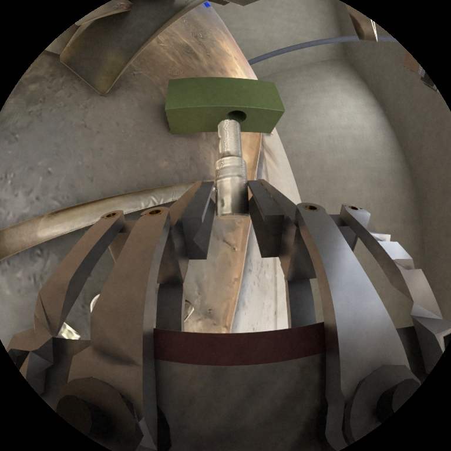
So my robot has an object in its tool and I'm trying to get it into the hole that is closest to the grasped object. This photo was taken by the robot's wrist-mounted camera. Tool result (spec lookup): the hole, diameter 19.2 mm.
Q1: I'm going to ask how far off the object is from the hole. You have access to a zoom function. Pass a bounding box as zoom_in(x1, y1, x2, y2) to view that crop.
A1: zoom_in(150, 70, 290, 210)
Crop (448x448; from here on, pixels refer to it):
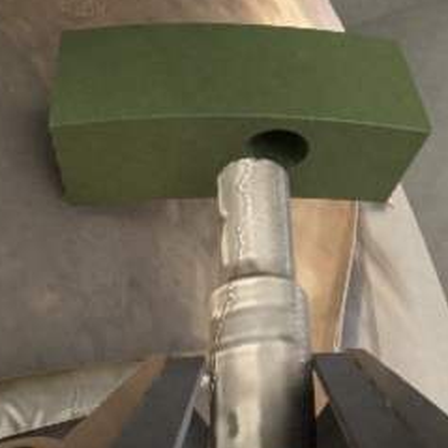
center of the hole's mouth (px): (275, 151)
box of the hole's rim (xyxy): [241, 129, 308, 170]

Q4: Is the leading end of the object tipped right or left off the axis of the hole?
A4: right
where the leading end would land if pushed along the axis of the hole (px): (245, 131)
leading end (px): (252, 178)
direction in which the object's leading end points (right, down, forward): [-0.03, -1.00, 0.09]
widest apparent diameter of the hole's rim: 68 px
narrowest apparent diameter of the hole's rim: 41 px

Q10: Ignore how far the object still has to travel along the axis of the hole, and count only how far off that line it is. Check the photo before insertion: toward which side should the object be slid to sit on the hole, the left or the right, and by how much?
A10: The right, 7.1 mm

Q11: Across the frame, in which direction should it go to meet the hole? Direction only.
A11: right

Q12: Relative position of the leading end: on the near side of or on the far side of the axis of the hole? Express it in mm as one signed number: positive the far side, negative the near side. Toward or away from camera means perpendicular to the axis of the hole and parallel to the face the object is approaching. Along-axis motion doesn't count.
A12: -10.5

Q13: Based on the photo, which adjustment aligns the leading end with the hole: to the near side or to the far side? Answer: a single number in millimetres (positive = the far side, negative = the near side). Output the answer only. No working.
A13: +10.5
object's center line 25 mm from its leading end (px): (256, 260)
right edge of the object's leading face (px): (288, 175)
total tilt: 4 degrees
